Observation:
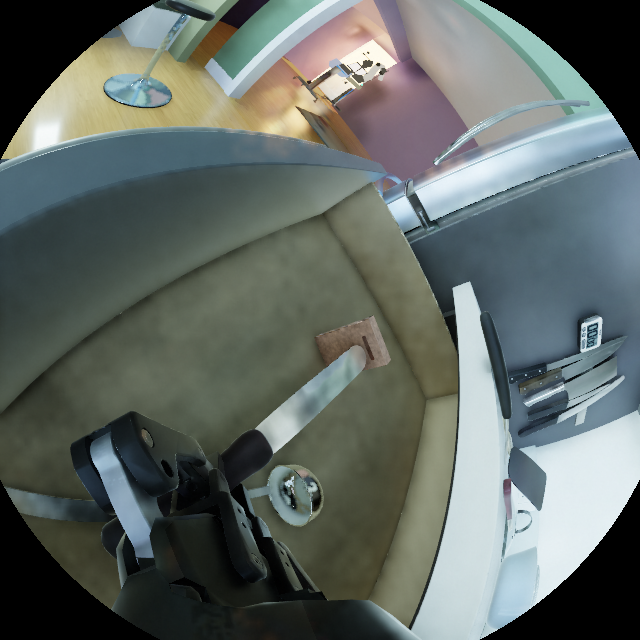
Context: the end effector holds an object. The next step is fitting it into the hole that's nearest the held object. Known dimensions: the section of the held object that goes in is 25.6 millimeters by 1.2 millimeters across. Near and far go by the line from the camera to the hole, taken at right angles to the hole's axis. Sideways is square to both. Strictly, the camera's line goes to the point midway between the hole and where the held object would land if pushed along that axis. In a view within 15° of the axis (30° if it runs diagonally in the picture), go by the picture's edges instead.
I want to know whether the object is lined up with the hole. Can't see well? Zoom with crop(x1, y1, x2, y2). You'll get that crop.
crop(290, 320, 390, 420)
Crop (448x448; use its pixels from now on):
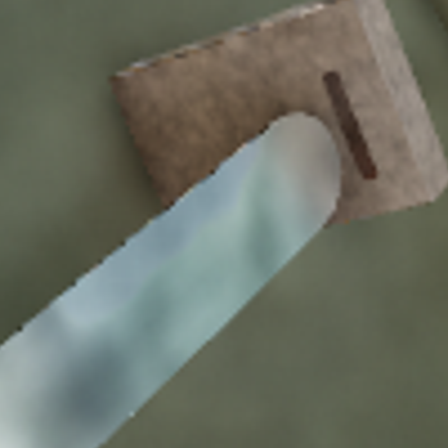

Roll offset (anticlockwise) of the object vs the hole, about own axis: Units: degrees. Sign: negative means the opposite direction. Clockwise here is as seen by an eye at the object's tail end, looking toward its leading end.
0

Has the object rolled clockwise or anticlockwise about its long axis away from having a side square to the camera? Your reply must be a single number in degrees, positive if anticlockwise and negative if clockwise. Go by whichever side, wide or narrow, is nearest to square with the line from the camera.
-24

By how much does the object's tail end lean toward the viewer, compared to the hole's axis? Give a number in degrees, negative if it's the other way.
-6

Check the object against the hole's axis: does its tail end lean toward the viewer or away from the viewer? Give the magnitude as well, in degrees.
away, 6 degrees

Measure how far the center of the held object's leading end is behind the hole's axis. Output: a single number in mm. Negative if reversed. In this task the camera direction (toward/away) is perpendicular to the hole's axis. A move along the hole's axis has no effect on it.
6.0
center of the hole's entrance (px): (349, 126)
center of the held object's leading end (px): (333, 142)
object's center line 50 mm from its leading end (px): (226, 241)
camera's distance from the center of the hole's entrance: 27.2 cm
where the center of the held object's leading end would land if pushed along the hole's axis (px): (334, 140)
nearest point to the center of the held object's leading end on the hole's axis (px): (348, 128)
